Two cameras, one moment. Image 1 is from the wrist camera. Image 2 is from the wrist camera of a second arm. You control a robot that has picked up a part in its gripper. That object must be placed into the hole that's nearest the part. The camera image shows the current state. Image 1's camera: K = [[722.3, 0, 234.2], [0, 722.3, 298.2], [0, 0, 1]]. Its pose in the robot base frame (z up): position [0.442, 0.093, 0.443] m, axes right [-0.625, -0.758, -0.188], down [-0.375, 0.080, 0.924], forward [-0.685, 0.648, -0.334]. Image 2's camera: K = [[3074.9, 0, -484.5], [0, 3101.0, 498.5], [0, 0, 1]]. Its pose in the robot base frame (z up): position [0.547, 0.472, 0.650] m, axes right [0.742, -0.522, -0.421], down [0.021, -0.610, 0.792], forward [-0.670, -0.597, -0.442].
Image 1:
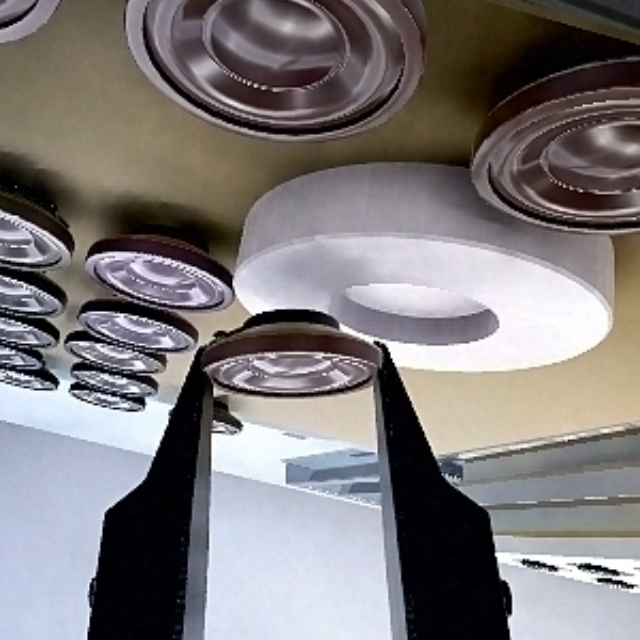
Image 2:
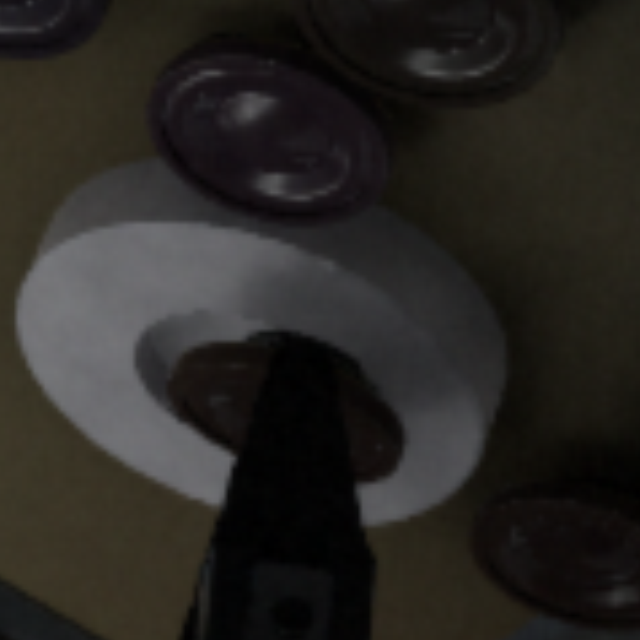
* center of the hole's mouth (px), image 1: [409, 317]
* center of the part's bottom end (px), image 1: [290, 323]
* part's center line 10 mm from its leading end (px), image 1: [291, 375]
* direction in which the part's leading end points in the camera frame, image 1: [0.01, -0.93, 0.36]
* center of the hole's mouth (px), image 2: [241, 384]
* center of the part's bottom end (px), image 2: [306, 361]
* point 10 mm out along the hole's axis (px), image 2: [219, 438]
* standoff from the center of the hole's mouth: 7.3 mm
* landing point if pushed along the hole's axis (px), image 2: [322, 320]
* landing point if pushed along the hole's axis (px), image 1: [297, 287]

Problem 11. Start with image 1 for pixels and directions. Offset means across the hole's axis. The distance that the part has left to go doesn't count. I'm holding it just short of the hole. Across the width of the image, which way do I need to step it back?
To the right.

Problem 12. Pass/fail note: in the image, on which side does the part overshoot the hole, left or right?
Left

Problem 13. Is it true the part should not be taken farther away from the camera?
No

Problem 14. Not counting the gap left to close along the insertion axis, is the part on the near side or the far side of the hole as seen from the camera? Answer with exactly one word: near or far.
near

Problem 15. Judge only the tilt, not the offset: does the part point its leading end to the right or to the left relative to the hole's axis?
left

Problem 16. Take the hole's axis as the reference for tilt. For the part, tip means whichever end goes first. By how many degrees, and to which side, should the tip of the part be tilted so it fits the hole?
10° to the right
